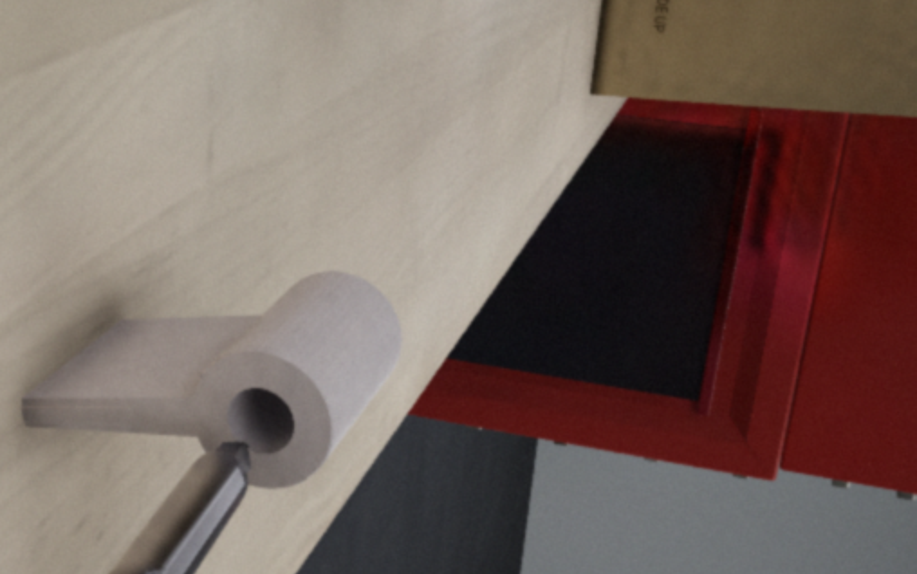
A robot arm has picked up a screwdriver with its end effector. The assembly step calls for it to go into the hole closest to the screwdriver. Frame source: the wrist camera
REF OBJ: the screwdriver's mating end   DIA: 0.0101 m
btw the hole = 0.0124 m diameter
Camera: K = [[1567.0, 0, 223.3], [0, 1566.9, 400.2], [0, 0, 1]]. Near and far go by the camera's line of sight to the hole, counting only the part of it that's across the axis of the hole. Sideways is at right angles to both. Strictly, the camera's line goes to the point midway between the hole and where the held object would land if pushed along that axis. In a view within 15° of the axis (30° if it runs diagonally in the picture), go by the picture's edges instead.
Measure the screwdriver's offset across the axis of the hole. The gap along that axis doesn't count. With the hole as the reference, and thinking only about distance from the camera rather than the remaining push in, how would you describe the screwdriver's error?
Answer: Further from the camera than the target
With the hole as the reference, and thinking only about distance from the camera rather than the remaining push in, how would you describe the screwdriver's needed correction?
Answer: Closer to the camera
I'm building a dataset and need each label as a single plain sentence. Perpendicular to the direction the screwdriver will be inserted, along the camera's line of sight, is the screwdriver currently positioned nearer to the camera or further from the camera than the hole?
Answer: It is positioned further from the camera.
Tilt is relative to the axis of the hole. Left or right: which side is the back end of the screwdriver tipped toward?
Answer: Right
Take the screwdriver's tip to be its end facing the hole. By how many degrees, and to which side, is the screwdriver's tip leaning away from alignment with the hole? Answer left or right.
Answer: 2 degrees, left
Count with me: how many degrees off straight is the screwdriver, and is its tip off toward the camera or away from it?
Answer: 7 degrees, away from the camera.
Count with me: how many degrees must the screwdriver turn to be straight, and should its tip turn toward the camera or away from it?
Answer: 7 degrees, toward the camera.
